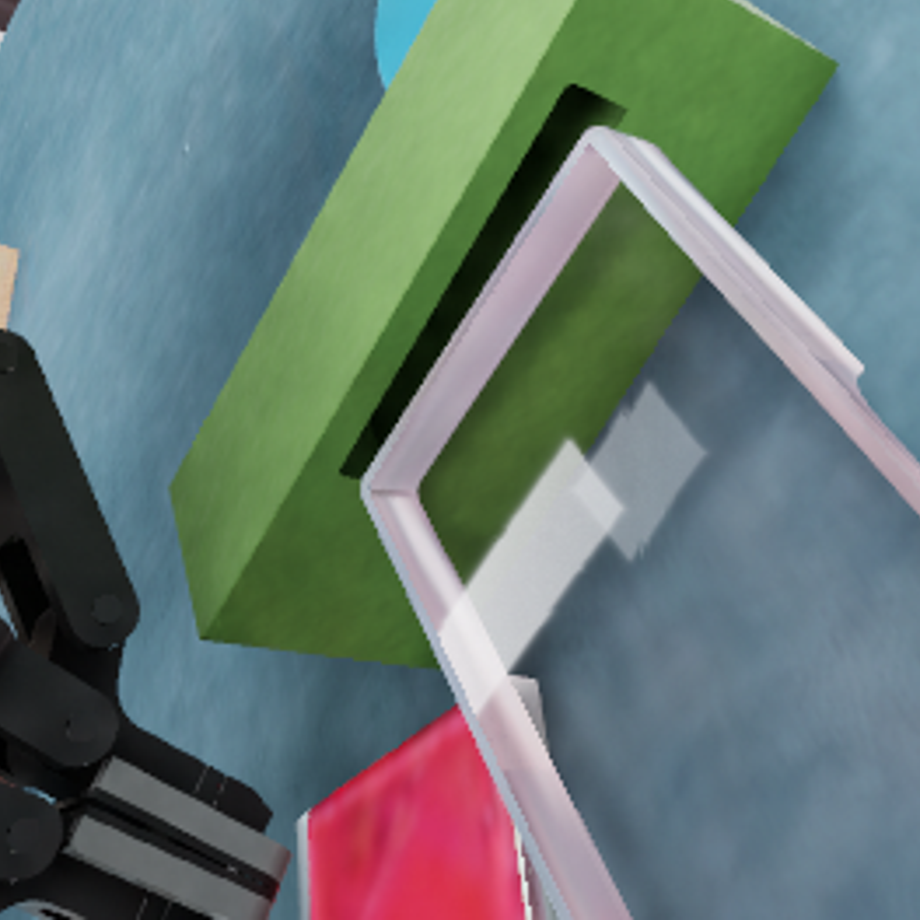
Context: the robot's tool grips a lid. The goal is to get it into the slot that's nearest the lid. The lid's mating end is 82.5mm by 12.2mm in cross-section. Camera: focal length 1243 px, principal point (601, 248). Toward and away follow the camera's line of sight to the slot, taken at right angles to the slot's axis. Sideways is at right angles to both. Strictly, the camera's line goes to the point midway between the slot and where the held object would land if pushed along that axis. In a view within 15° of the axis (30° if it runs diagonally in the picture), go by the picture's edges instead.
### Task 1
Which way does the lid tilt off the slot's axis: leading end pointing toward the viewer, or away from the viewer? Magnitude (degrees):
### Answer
10° toward
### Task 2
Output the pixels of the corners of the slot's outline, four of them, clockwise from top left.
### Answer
(569, 79), (628, 108), (397, 488), (335, 474)
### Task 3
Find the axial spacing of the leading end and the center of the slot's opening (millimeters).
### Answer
4.9
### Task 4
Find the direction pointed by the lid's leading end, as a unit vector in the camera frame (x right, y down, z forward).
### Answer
[-0.47, -0.59, 0.66]
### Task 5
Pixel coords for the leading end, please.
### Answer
(490, 317)
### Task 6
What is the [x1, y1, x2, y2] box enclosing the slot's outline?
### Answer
[335, 79, 628, 488]
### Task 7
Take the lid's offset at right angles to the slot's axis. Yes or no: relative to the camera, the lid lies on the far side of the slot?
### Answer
Yes
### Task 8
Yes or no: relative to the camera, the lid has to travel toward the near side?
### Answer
Yes
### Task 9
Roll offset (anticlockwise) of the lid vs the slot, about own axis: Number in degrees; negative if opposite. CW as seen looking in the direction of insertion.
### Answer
2
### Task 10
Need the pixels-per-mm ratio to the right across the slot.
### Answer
5.7
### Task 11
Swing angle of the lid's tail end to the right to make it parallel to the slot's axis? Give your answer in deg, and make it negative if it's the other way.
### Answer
-1
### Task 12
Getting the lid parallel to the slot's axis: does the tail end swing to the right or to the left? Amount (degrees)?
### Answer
1° left
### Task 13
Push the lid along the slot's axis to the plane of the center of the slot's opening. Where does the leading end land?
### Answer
(481, 303)
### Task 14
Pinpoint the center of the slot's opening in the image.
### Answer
(477, 297)
